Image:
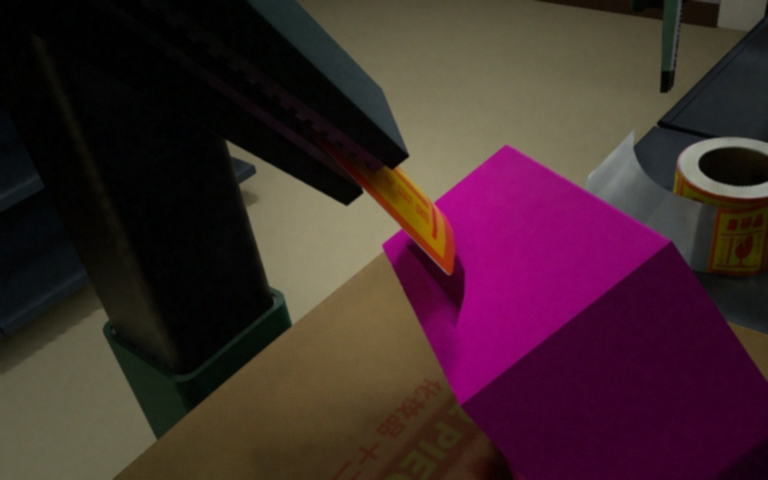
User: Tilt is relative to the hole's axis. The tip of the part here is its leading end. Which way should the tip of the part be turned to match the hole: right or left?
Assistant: Left
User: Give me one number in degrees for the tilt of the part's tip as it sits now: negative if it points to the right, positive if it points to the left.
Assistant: -4°
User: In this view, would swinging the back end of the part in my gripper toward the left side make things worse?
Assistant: Yes
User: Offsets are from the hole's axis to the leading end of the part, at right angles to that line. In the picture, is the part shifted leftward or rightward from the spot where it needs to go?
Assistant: It's shifted rightward.
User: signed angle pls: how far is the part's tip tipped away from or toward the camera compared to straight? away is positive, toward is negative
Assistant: +2°
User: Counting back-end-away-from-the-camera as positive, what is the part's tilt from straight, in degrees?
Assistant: -2 degrees
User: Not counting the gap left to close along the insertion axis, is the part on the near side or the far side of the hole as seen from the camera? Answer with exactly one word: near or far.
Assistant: far
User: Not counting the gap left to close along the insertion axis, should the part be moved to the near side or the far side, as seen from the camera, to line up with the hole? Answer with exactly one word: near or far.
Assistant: near
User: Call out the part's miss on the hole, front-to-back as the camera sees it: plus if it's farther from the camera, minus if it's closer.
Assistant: +8.5 mm
